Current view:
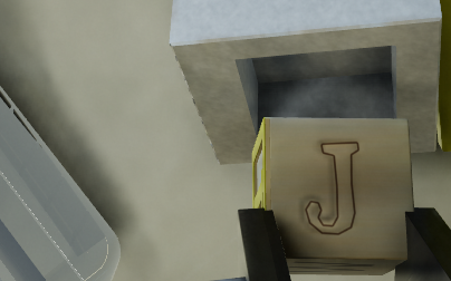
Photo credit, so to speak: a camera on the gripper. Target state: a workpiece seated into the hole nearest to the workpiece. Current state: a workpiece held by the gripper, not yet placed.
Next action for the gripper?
Tilt the workpiece's rear end 15.1° closer to the camera, pivoting on its leading end. Roll it 13.3° counterclockwise, as seen from its rear end. Shift the workpiece 3.1 mm farther from the camera. Then slide it straight in.
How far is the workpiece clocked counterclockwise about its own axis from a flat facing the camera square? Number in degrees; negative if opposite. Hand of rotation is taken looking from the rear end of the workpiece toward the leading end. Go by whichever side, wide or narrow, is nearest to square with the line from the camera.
-9.3
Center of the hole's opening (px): (320, 96)
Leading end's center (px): (324, 136)
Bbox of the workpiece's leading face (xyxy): [252, 116, 408, 153]
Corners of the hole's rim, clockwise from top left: (232, 59), (396, 45), (398, 129), (257, 138)
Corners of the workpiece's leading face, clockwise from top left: (261, 116), (408, 118), (378, 153), (252, 152)
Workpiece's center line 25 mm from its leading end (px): (328, 248)
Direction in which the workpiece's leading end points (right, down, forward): [0.01, -0.95, 0.30]
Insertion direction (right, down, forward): [0.05, -0.85, 0.53]
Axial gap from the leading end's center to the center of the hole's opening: 12.9 mm
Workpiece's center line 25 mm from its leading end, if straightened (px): (328, 239)
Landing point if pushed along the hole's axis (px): (322, 88)
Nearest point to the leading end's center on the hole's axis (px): (321, 143)
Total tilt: 15.1°
